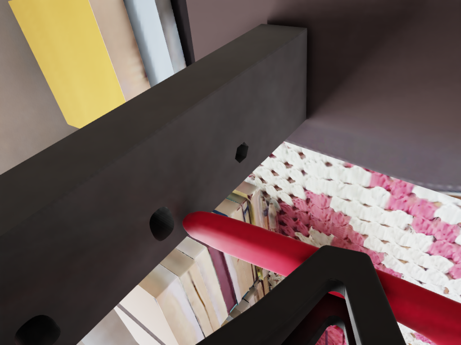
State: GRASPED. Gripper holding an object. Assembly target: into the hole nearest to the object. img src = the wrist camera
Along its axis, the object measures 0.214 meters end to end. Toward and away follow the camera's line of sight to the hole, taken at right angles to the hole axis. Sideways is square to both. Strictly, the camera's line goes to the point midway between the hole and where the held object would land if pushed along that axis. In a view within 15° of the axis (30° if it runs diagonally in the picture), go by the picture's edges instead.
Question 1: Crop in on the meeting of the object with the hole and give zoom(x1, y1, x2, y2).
zoom(110, 130, 310, 330)
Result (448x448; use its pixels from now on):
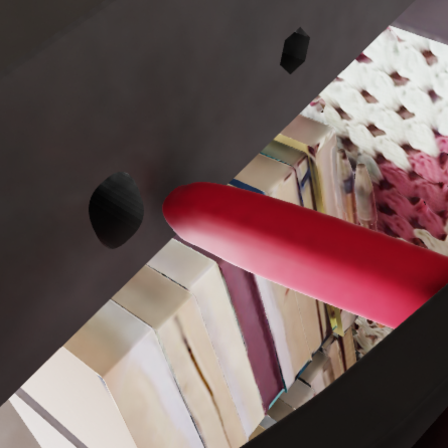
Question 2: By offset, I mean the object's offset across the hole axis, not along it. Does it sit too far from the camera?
Yes.
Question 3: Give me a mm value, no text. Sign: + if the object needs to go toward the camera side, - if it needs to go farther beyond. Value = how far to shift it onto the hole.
7.5
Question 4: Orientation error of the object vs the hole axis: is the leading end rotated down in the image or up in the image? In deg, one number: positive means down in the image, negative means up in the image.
7
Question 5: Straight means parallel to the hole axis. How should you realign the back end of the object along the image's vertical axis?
Tilt it down
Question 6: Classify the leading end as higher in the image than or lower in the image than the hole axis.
higher
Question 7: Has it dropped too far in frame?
No
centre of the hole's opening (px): [117, 210]
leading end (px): [169, 201]
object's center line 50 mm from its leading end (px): [397, 288]
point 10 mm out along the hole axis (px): [153, 233]
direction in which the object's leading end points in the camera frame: [-0.81, -0.20, 0.55]
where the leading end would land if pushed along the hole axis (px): [156, 193]
